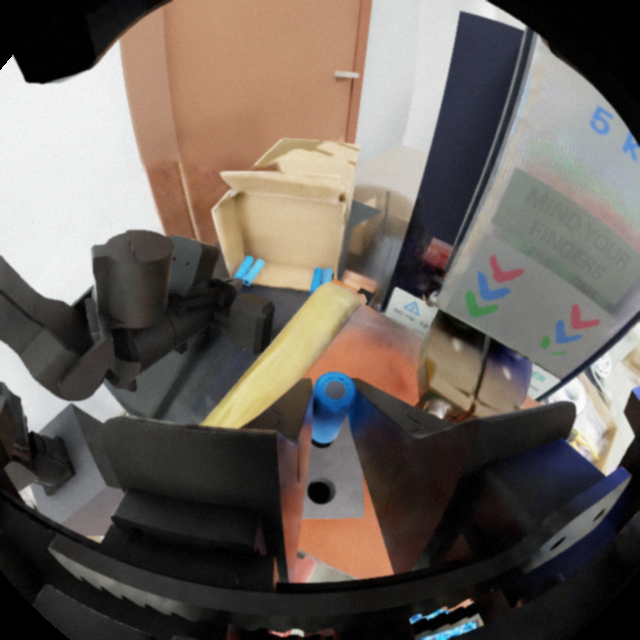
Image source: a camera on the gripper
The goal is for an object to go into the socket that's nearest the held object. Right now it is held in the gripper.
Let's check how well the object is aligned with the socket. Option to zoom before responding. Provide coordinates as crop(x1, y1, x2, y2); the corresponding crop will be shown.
crop(260, 390, 360, 490)
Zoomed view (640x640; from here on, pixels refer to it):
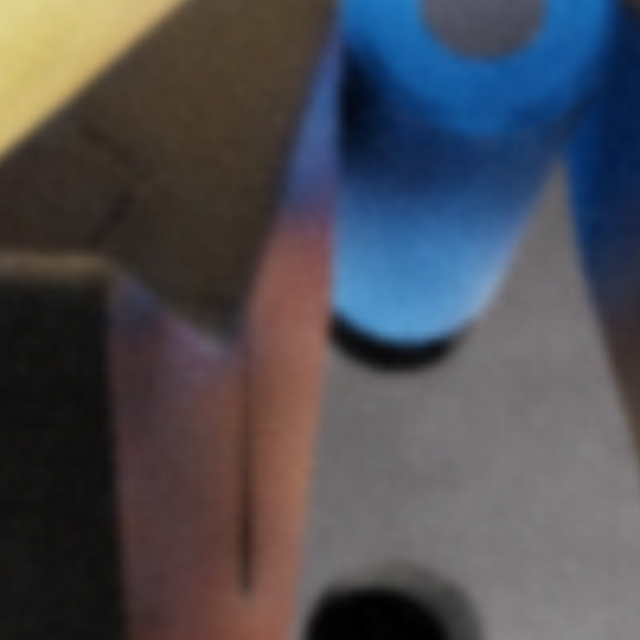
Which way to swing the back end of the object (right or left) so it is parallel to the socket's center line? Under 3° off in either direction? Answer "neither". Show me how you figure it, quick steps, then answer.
Bottom at (407, 254)
30 mm back along its center line: (445, 127)
If it were straight, that would be at (442, 127)
The difference has a component of 2.5 px right
At about 16.57 px/mm, that's 2.5 / 16.57 = 0.2 mm
Its back end leans asin(0.2 / 30) = 0° that way
Final answer: neither
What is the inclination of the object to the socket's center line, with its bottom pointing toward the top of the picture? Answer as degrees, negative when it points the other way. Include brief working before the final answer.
Bottom at (407, 254)
30 mm back along its center line: (445, 127)
If it were straight, that would be at (442, 127)
The difference has a component of 0.5 px toward the top of the picture
At about 15.47 px/mm, that's 0.5 / 15.47 = 0.0 mm
Its back end leans asin(0.0 / 30) = 0° that way
Final answer: 0
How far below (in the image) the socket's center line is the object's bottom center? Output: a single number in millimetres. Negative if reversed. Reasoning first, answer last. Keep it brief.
Bottom at (407, 254), socket at (395, 290)
Gap along the axis ≈ 23.3 mm
Pushed straight in, it lands at (388, 321)
Its miss has a component of 31.0 px toward the bottom of the picture
Scale that way ≈ 10.82 px/mm
Offset = 31.0 / 10.82 = 2.9 mm
Final answer: 2.9
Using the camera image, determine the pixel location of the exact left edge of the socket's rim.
(310, 288)
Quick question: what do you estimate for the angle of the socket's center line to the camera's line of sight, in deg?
14
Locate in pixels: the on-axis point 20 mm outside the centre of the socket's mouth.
(412, 230)
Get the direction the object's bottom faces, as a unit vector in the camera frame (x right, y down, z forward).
[-0.06, 0.61, 0.79]
